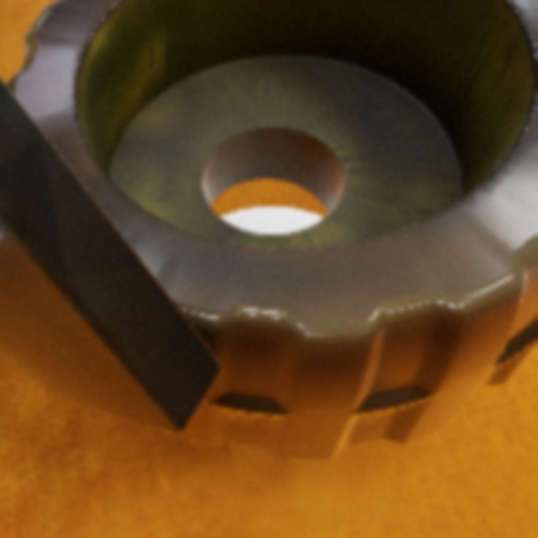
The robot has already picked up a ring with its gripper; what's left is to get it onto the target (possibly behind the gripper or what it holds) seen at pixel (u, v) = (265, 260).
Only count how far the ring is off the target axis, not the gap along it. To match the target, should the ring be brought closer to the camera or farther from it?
Farther
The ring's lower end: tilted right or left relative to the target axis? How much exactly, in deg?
4° left
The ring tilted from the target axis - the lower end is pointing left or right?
left
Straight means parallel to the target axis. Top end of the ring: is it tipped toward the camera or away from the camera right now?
toward
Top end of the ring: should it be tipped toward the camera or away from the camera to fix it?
away
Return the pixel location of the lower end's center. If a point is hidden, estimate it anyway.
(264, 231)
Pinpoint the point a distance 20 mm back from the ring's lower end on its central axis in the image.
(275, 141)
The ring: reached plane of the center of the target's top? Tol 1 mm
no
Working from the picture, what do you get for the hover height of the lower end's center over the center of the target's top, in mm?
18.0
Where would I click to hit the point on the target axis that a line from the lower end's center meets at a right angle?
(263, 190)
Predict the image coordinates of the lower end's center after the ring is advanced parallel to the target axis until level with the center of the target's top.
(267, 297)
